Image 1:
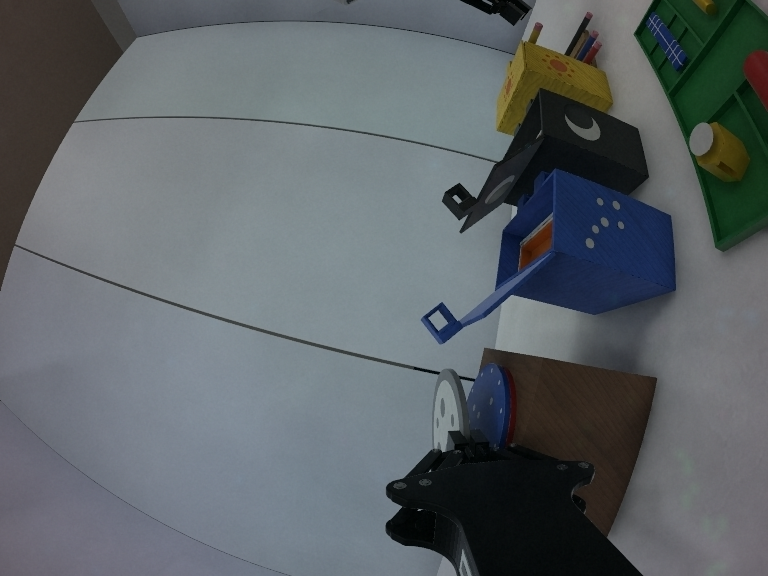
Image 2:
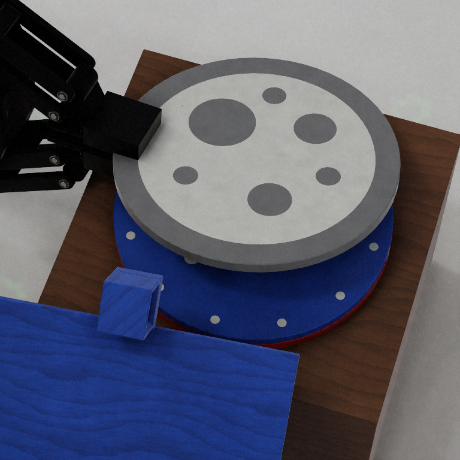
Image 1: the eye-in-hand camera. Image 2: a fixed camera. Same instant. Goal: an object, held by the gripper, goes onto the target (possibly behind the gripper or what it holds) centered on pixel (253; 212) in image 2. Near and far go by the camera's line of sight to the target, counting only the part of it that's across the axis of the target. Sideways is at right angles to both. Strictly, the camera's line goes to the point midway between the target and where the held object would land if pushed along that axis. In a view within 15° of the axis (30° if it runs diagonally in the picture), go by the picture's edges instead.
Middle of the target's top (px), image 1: x=477, y=427
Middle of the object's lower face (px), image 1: x=450, y=434
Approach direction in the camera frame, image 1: [0.97, 0.22, -0.04]
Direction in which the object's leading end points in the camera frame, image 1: [1.00, 0.02, 0.05]
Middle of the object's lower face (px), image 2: x=256, y=163
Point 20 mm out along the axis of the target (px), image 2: x=254, y=181
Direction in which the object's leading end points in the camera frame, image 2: [-0.01, 0.66, 0.75]
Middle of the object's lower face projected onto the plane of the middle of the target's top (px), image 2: x=255, y=191
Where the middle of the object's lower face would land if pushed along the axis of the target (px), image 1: x=475, y=438

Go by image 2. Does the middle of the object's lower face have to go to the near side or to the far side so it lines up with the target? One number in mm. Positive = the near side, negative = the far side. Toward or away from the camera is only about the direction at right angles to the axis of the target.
8.0

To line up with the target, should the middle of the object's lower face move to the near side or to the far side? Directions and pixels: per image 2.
Near side

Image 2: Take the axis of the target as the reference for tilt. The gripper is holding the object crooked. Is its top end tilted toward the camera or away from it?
away

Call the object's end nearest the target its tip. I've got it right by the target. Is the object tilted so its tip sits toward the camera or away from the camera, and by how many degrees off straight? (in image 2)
Tip toward the camera, 13°
